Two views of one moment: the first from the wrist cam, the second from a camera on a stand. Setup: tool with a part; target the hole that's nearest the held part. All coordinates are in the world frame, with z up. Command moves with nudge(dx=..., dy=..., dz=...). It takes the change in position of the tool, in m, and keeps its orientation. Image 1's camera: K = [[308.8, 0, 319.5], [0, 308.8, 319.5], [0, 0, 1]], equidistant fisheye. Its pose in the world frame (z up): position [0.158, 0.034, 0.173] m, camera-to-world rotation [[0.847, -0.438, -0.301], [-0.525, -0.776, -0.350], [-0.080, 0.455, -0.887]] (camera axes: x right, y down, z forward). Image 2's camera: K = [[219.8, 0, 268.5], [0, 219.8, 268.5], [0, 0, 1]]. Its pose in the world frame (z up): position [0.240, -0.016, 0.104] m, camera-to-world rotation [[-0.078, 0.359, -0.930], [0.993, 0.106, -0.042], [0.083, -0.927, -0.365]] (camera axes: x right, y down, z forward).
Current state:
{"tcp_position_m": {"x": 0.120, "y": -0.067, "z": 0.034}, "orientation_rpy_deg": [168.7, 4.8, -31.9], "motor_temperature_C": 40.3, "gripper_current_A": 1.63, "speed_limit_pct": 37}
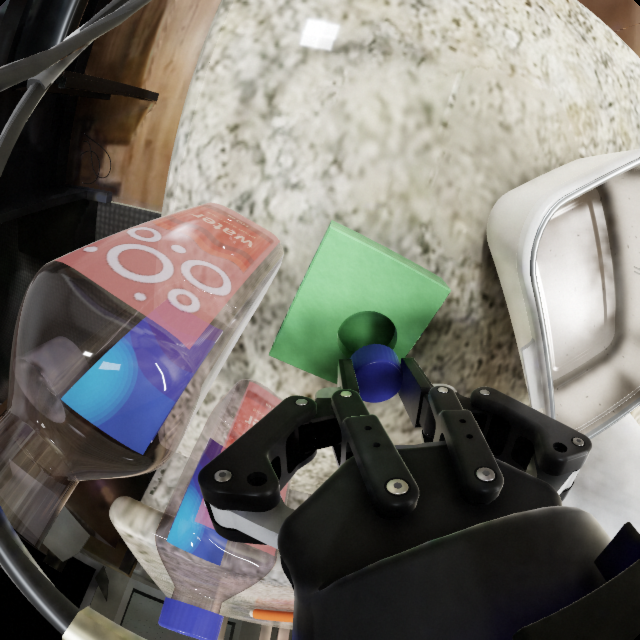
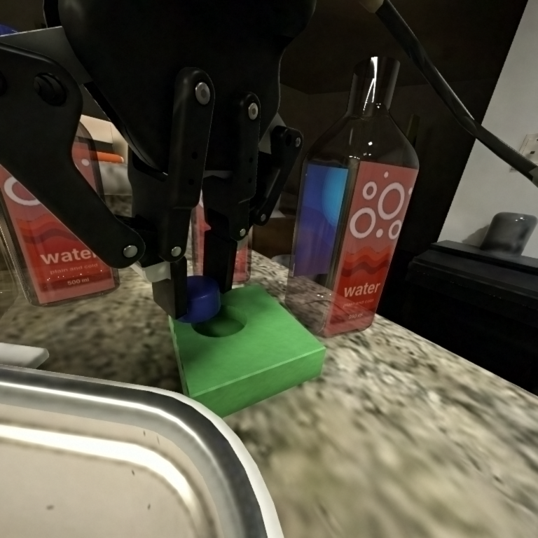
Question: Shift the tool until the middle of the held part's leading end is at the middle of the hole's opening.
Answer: nudge(dx=0.005, dy=0.017, dz=-0.003)
